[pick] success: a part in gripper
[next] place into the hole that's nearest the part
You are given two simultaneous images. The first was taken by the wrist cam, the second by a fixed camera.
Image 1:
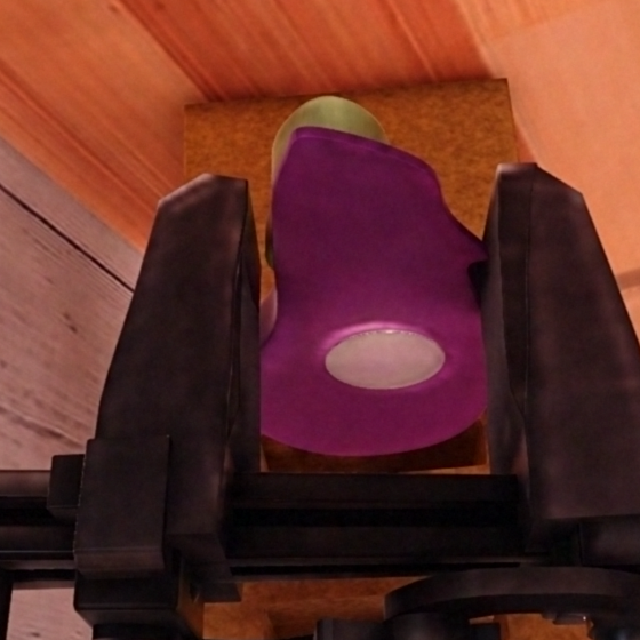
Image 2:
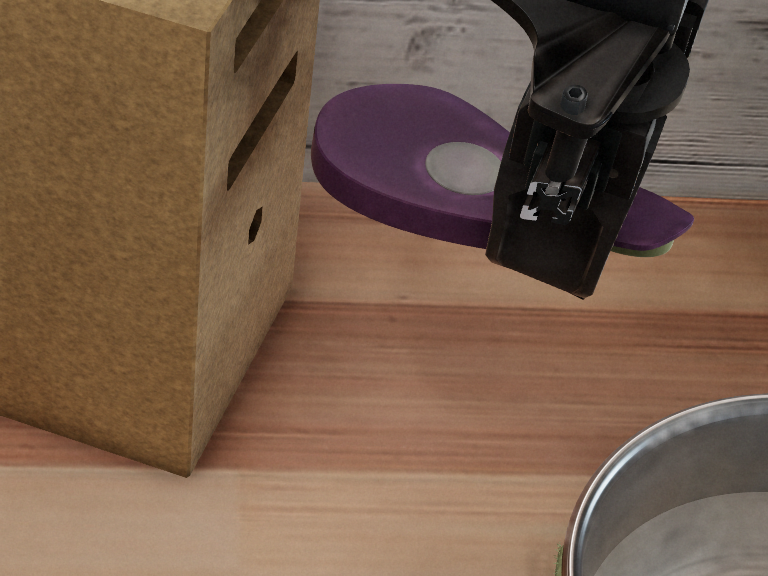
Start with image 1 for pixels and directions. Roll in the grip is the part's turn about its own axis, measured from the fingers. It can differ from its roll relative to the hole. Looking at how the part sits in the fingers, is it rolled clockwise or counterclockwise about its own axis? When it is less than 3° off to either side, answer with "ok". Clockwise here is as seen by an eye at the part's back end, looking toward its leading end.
ok
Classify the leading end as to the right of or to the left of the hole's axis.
Left
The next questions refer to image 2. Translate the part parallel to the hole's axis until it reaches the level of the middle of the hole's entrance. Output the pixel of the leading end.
[265, 109]
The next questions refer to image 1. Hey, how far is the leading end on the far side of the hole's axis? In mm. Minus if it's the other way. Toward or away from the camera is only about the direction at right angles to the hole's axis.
-2.3
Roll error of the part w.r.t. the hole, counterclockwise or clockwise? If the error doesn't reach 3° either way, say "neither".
neither
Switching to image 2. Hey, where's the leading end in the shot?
[316, 125]
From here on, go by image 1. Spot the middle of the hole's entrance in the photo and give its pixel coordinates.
[371, 449]
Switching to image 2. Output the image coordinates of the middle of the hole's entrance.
[263, 119]
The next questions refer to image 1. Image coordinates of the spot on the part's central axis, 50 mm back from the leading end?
[352, 291]
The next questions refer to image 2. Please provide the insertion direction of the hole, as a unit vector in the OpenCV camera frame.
[-0.94, -0.29, 0.16]
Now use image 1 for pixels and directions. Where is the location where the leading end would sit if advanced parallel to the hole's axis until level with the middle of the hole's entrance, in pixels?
[367, 460]
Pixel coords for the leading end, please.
[366, 435]
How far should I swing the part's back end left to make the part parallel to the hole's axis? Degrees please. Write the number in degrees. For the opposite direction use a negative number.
-1
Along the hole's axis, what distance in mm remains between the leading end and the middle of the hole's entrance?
12.7 mm
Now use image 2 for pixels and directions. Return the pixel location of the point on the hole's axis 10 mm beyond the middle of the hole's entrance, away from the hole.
[303, 131]
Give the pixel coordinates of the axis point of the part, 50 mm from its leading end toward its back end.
[525, 188]
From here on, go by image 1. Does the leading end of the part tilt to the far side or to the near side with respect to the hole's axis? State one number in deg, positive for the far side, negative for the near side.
-1
